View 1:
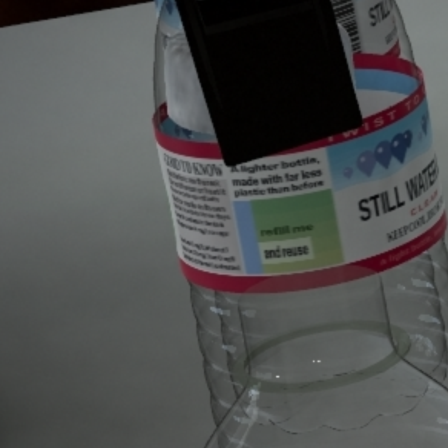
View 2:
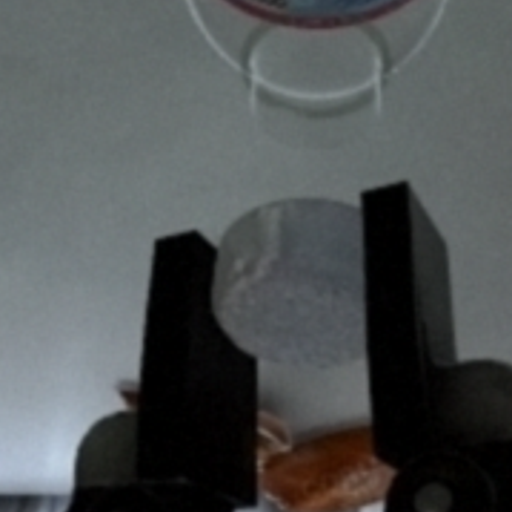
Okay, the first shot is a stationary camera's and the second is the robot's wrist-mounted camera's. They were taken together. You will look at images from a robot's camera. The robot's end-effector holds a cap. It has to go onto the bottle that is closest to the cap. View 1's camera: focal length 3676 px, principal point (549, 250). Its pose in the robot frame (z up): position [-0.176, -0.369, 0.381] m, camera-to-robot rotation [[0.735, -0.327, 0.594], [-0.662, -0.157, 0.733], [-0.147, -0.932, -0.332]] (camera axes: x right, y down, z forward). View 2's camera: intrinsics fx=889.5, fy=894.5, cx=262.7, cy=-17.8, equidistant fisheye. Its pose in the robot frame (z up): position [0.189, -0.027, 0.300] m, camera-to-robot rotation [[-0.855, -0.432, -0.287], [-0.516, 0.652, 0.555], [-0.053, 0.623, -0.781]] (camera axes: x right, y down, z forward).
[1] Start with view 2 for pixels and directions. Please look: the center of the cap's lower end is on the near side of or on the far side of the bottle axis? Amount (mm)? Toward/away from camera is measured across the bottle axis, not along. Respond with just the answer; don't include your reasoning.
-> far side, 2.3 mm
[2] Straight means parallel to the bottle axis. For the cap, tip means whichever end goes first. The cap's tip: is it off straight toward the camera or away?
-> Away, by 6°.
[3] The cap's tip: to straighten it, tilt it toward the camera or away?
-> Toward, by 6°.
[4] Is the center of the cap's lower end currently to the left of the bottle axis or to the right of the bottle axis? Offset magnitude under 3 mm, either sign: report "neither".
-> neither
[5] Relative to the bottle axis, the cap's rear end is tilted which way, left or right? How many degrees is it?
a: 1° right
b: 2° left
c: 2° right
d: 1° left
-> b
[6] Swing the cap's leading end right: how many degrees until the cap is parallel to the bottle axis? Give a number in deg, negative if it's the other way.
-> -2
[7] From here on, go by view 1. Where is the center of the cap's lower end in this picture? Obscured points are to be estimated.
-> (262, 109)
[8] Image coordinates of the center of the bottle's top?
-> (309, 291)
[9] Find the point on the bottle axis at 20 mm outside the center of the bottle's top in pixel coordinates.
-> (287, 168)
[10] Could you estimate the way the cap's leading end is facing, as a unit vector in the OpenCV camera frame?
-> [0.04, 0.95, 0.32]
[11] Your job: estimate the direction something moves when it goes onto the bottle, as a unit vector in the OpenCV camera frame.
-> [0.15, 0.93, 0.33]
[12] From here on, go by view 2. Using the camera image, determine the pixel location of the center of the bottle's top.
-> (315, 108)
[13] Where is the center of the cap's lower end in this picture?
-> (311, 259)
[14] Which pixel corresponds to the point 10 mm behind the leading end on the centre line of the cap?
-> (307, 312)
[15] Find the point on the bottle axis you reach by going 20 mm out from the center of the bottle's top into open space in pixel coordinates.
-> (313, 200)
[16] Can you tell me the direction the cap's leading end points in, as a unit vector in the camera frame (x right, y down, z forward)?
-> [0.09, -0.54, 0.84]
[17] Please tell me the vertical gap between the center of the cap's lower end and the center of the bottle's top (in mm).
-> 29.6 mm
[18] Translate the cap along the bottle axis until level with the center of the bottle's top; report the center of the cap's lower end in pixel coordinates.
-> (314, 117)
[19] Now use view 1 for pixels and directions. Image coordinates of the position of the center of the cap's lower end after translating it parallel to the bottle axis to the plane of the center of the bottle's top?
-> (295, 291)
